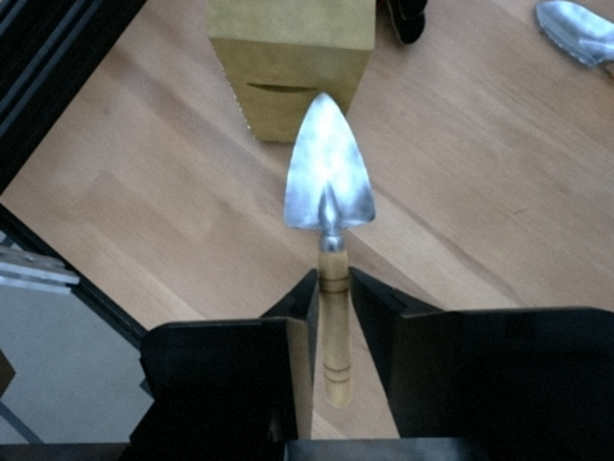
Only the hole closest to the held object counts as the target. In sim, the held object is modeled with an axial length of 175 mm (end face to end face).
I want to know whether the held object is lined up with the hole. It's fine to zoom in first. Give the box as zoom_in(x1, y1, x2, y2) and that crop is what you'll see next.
zoom_in(160, 50, 480, 370)
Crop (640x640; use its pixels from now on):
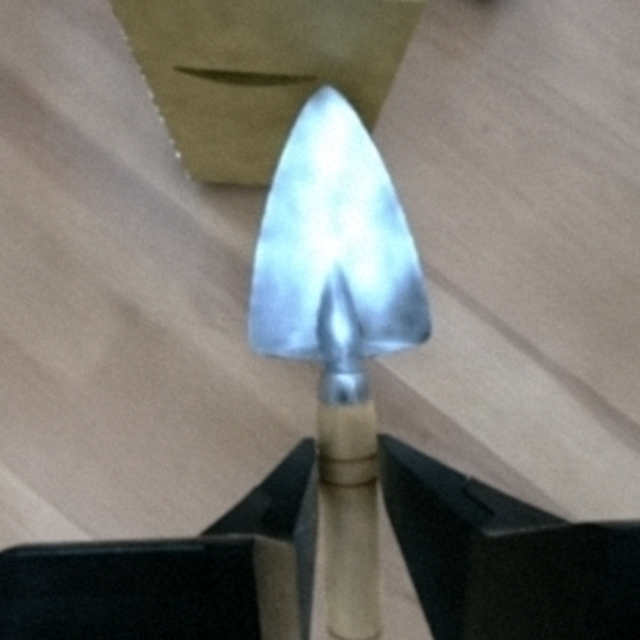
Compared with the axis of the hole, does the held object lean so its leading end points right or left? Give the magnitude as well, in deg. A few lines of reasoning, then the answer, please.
Leading end at [326, 85]
50 mm back along its center line: [335, 272]
If it were straight, that would be at [321, 269]
The difference has a component of 16.3 px right
At about 3.63 px/mm, that's 16.3 / 3.63 = 4.5 mm
Its back end leans asin(4.5 / 50) = 5° that way, so its leading end points left
Answer: Left, 5 degrees
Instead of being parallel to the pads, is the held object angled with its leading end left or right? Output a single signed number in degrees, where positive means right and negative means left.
0
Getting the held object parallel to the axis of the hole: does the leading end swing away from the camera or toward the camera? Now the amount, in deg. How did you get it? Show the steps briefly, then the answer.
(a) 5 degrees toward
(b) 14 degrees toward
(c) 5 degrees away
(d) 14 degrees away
Leading end at [326, 85]
50 mm back along its center line: [335, 272]
If it were straight, that would be at [321, 269]
The difference has a component of 4.8 px away from the camera
At about 1.1 px/mm, that's 4.8 / 1.1 = 4.4 mm
Its back end leans asin(4.4 / 50) = 5° that way, so its leading end points toward the camera
Answer: c
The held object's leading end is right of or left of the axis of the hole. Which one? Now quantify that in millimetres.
Right, 21.8 mm
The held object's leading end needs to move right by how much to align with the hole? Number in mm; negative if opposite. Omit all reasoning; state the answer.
-21.8
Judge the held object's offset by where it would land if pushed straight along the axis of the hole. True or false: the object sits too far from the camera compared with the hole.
False
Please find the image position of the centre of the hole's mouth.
[246, 79]
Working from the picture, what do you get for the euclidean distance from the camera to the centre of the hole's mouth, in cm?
12.9 cm
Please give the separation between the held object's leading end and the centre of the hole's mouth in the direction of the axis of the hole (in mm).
3.2 mm
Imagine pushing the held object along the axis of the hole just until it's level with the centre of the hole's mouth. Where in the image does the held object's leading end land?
[326, 74]
